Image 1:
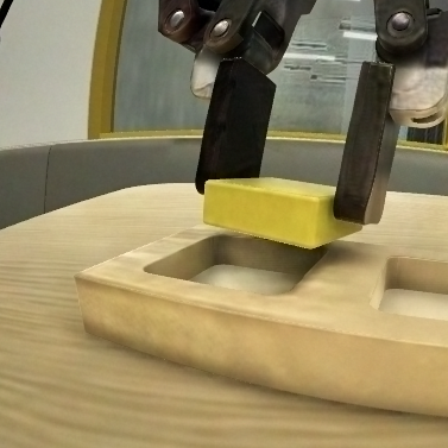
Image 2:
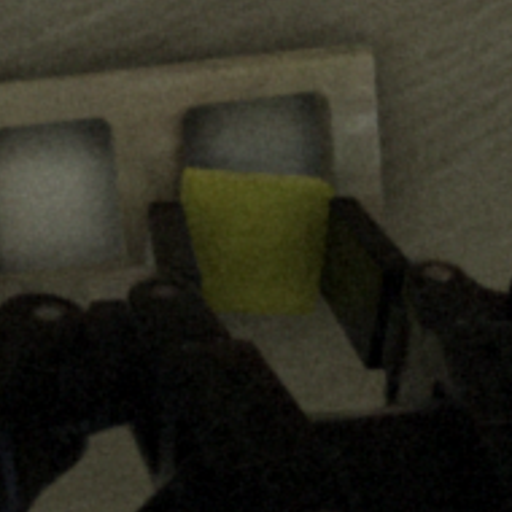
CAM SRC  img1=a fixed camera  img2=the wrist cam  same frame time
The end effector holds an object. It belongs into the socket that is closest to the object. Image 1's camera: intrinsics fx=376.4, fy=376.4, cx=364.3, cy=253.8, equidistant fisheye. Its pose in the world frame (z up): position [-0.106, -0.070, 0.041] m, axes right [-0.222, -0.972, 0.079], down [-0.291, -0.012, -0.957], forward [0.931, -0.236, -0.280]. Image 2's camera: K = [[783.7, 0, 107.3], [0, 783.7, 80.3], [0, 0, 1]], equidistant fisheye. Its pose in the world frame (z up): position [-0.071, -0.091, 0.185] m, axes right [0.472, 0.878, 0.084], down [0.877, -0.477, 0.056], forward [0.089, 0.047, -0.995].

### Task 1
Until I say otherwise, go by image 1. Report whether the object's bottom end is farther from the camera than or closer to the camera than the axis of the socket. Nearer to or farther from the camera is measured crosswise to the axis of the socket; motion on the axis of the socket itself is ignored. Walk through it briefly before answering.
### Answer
Image 1: leading end at [285, 227], socket at [241, 257]
Image 2: leading end at [244, 235], socket at [262, 175]
Let g be the gap along the axis, d the offset away from image 1's camera, and s the offset to the right in image 1
s ≈ 10.9 mm
In image 1 it looks 7.4 mm out along the axis: 0.95 g + 0.3 d - 0.02 s = 7.4
In image 2 it looks 3.8 mm out along the axis: 0.33 g + 0.84 d - 0.44 s = 3.8
Solving: g = 5.5 mm, d = 8.1 mm
Final answer: farther
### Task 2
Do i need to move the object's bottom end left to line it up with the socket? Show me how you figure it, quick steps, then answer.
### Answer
Leading end at [285, 227], socket at [241, 257]
Gap along the axis ≈ 5.5 mm
Pushed straight in, it lands at [284, 248]
Its miss has a component of 43.7 px right
Scale that way ≈ 4.0 px/mm
Offset = 43.7 / 4.0 = 10.9 mm
Final answer: yes
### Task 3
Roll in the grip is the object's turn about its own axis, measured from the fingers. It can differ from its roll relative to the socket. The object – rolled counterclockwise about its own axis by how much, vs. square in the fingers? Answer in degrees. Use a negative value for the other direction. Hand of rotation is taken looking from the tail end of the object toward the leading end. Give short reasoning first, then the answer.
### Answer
Across its leading end, its midline runs from [237, 217] to [341, 239]
Square in the fingers, that would run from [234, 218] to [343, 238]
So it's rolled about 6° clockwise
Final answer: -6
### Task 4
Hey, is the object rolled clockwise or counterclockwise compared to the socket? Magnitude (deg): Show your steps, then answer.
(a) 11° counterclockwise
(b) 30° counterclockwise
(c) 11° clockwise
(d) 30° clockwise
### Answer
Across its leading end, its midline runs from [237, 217] to [341, 239]
Matched to the socket, that would run from [231, 219] to [345, 237]
So it's rolled about 11° clockwise
Final answer: c
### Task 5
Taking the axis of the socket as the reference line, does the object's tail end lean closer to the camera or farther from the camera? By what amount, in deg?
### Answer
farther, 1°
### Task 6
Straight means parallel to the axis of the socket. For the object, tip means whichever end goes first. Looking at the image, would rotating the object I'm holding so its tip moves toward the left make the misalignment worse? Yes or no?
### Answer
Yes
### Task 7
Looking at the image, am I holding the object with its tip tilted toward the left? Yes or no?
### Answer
Yes
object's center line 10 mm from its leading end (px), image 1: [289, 188]
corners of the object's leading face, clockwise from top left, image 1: [200, 224], [267, 212], [363, 231], [312, 251]
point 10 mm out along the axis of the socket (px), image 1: [241, 215]
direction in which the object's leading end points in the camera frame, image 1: [-0.14, 0.96, 0.25]
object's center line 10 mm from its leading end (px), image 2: [254, 249]
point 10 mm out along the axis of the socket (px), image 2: [275, 183]
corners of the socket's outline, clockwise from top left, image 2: [179, 106], [329, 89], [338, 239], [193, 262]
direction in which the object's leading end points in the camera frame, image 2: [-0.04, -0.10, 0.99]
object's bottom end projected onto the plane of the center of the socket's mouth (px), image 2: [238, 230]
